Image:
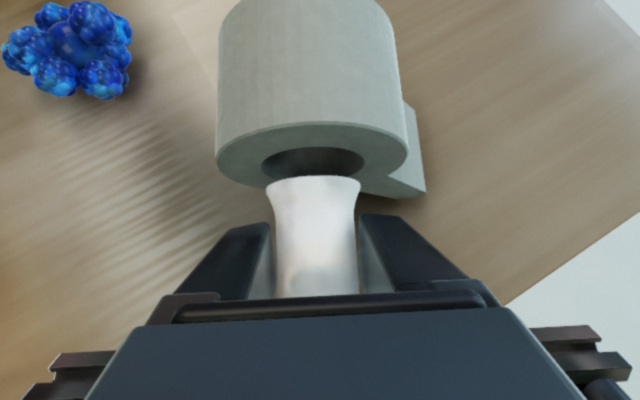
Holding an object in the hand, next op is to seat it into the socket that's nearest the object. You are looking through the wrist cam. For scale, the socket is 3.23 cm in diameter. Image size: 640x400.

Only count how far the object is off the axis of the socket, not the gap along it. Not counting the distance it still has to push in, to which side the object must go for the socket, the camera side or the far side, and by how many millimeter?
To the camera side, 1.8 mm.

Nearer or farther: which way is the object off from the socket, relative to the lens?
Farther

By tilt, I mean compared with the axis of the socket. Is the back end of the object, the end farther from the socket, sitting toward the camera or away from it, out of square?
Away from it

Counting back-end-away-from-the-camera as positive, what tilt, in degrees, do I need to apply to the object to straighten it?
-4 degrees

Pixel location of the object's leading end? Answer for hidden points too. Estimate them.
[313, 187]

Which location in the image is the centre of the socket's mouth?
[312, 167]

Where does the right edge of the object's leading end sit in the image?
[359, 184]

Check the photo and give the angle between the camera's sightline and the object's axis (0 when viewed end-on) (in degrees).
77 degrees

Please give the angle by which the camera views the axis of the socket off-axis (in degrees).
70 degrees

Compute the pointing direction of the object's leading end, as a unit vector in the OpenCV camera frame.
[-0.05, -0.98, 0.18]

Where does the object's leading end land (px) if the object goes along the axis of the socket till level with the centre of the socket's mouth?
[312, 169]

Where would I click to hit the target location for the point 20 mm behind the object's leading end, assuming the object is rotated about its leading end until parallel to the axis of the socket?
[316, 251]
